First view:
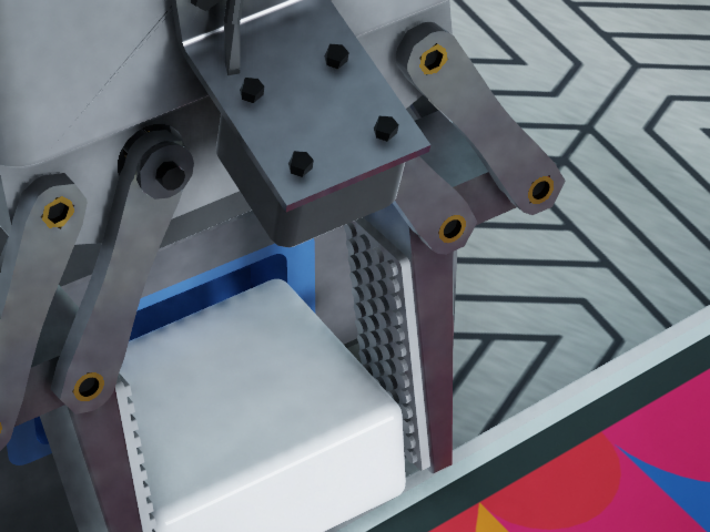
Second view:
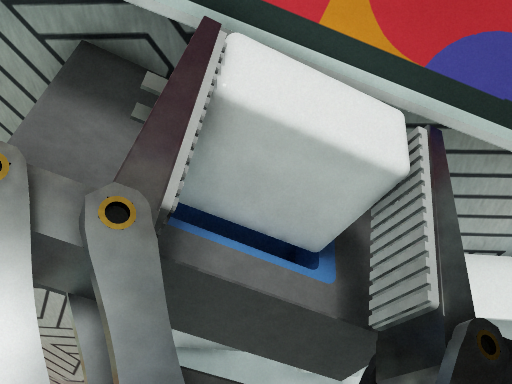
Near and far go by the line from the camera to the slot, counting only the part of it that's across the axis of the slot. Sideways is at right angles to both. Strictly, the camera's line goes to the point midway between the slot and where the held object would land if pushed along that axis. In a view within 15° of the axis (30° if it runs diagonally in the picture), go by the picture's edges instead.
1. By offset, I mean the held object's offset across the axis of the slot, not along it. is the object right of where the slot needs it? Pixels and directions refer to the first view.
no
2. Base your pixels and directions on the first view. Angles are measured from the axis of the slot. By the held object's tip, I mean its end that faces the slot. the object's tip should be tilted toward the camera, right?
yes
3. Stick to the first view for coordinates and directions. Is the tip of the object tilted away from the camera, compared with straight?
Yes
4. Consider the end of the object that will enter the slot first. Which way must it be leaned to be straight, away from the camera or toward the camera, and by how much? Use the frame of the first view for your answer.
Toward the camera, 5°
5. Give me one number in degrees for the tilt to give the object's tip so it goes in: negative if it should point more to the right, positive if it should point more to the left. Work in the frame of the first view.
-3°
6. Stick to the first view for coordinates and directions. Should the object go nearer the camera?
Yes
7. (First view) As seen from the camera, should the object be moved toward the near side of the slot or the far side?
near
